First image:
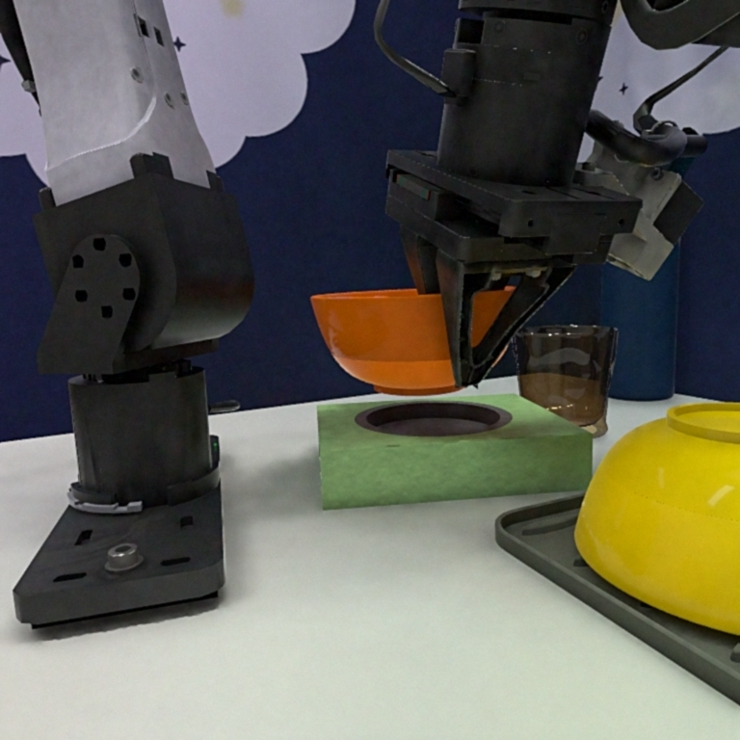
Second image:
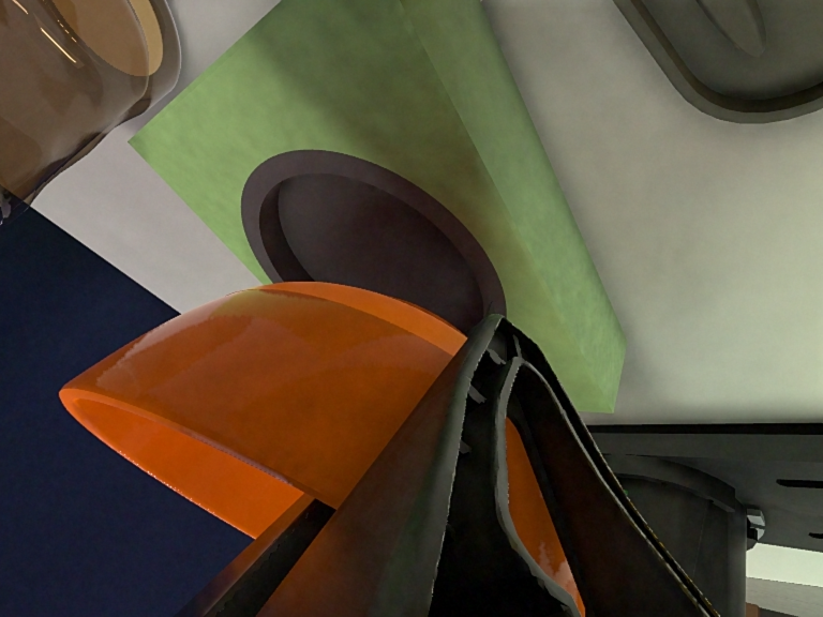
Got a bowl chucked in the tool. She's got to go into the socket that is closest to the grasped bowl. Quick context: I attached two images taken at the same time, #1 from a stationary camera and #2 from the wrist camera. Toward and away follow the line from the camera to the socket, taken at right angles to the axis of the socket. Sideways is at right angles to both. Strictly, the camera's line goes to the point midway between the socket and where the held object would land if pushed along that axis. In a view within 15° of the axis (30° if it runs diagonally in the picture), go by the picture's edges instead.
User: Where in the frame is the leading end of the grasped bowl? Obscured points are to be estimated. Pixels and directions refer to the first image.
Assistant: (419, 386)

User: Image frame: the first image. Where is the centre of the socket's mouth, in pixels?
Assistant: (432, 416)

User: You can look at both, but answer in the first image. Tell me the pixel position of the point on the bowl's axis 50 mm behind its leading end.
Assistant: (416, 299)

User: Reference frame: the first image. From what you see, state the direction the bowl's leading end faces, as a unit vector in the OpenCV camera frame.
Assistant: [0.04, 0.99, 0.16]

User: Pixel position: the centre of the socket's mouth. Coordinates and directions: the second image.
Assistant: (365, 281)

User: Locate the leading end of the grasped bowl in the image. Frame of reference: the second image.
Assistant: (405, 357)

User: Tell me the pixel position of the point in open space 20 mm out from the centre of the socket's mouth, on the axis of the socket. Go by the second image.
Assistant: (336, 325)

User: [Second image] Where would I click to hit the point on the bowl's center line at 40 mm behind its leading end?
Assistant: (338, 486)

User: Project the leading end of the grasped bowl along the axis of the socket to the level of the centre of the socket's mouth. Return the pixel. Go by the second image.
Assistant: (436, 300)

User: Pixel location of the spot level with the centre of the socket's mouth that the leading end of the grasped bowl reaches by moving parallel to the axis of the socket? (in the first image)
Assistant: (420, 426)

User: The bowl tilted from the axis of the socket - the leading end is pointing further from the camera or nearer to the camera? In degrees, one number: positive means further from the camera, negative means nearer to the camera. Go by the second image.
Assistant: 0

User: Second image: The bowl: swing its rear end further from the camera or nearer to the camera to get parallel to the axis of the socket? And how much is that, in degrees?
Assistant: 0°

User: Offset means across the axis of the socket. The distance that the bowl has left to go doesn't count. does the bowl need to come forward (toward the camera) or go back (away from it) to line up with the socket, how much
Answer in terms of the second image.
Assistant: back, 11.8 mm

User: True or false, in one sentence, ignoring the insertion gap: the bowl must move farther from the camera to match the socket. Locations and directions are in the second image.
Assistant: True, it must move farther from the camera.
